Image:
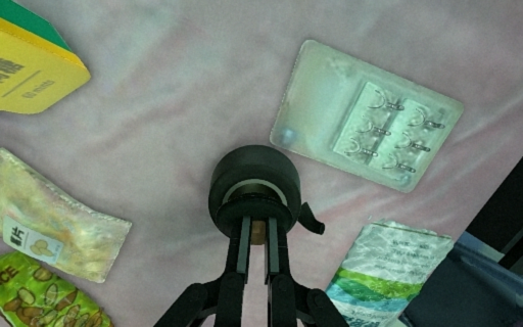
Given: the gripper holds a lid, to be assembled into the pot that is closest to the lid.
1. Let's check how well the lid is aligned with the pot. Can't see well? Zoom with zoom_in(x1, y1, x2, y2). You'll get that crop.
zoom_in(200, 150, 310, 260)
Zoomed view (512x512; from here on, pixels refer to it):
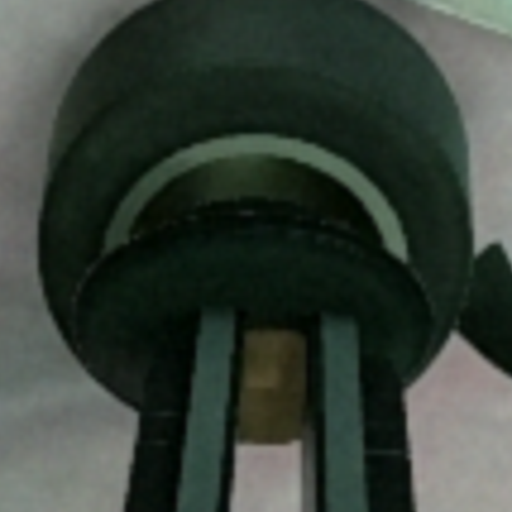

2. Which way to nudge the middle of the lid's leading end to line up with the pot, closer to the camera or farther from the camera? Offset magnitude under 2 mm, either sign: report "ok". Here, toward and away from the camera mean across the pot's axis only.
farther

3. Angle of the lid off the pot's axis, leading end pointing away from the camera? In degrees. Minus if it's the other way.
-23.7

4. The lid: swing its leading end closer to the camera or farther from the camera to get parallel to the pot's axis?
farther

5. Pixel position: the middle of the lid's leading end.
[255, 273]

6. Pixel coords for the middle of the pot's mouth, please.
[255, 277]

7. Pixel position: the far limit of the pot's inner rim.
[249, 391]

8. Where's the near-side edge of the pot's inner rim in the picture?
[260, 153]

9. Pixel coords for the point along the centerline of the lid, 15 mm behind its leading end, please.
[252, 349]

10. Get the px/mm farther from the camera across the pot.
4.7

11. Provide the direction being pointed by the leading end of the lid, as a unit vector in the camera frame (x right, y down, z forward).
[0.00, -0.66, 0.75]

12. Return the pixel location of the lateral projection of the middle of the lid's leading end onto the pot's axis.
[253, 305]

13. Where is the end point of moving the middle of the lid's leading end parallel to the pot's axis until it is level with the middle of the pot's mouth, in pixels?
[256, 246]

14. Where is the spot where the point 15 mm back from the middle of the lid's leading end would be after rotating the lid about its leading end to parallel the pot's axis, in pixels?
[253, 322]

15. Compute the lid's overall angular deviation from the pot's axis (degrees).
23.7
